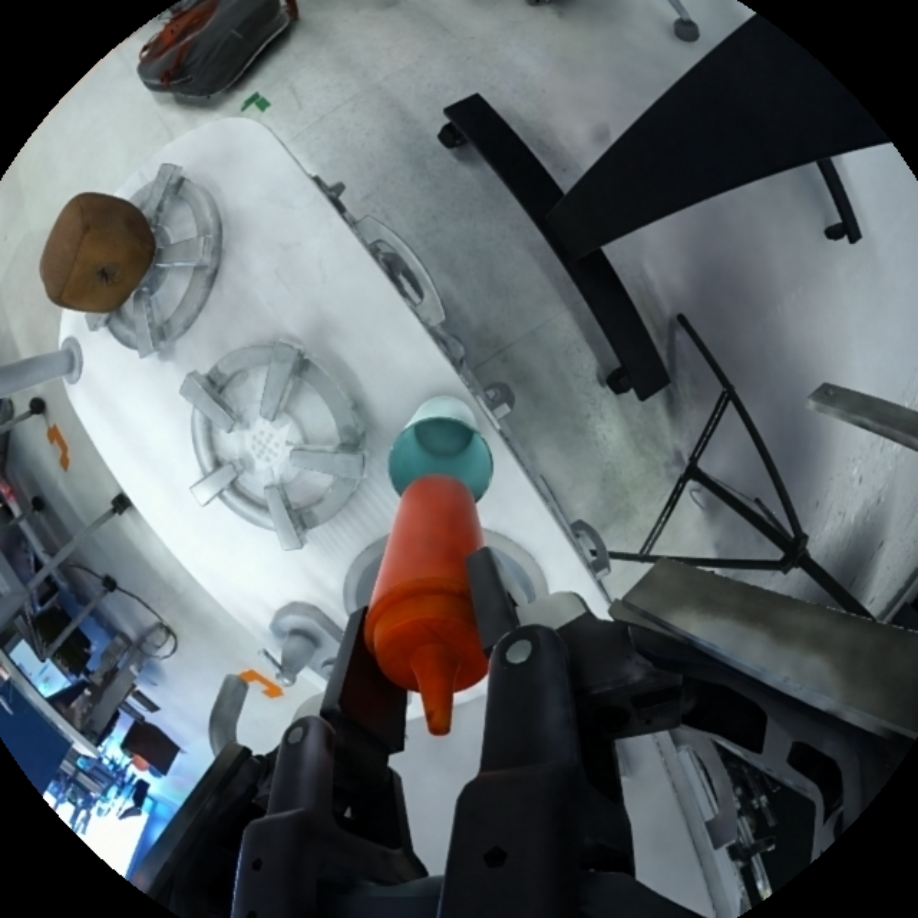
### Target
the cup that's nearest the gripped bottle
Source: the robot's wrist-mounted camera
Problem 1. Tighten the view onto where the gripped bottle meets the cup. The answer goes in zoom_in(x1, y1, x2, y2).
zoom_in(190, 210, 760, 780)
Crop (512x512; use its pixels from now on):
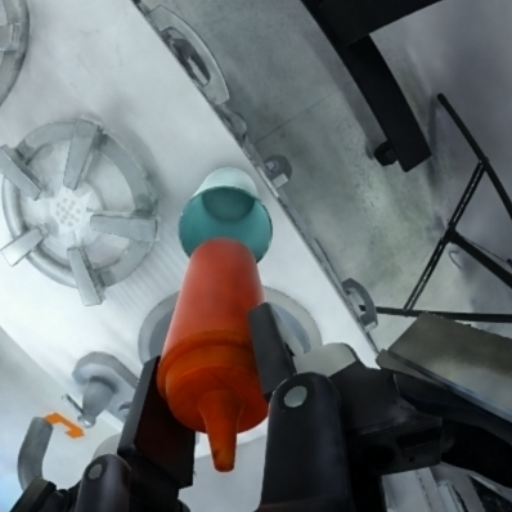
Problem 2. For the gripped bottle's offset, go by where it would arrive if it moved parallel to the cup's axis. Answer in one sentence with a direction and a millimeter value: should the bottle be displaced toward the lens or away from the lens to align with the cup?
It should be displaced 17.0 mm toward the lens.
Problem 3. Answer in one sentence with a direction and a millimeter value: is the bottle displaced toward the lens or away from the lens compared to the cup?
It is displaced 17.0 mm away from the lens.
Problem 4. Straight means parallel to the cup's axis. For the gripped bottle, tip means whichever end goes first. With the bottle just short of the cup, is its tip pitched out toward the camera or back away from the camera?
Back away from the camera
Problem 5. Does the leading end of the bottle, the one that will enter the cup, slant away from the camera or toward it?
away
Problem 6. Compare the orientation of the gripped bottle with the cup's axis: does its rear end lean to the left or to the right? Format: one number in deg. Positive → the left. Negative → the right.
-1
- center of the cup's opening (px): [224, 232]
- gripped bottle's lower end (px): [222, 269]
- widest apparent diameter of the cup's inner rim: 91 px
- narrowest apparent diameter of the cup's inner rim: 84 px
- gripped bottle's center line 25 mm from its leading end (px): [222, 291]
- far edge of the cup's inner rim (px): [221, 273]
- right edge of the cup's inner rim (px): [270, 237]
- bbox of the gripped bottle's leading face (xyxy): [188, 236, 256, 299]
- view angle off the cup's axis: 22°
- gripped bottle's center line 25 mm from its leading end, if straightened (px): [220, 297]
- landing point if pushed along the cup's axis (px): [223, 263]
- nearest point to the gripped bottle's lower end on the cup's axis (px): [224, 237]
